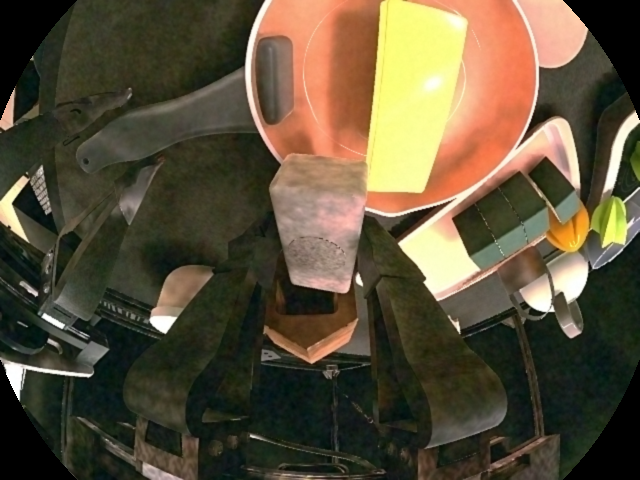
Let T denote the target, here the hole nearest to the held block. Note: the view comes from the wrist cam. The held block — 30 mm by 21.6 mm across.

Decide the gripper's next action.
Twist the held block 13° counterclockwise, as seen from its tail end. Shift the held block 9.0 mm left and 11.0 mm towards the camera. Then push it straight in.
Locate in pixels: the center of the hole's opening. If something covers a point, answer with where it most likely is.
(306, 294)
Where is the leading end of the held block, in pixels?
(322, 273)
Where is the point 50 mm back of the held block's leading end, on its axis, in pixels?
(321, 202)
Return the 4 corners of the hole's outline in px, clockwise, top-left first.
(277, 275), (335, 273), (338, 313), (275, 315)
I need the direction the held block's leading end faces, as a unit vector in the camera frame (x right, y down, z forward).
[0.01, 0.61, 0.79]
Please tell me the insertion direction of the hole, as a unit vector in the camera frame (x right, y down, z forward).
[0.01, 0.62, 0.79]
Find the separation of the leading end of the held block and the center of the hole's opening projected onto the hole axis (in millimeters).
1.0 mm
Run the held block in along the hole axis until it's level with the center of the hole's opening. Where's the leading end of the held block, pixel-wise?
(322, 273)
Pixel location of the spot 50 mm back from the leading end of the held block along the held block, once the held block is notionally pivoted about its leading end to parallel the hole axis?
(322, 201)
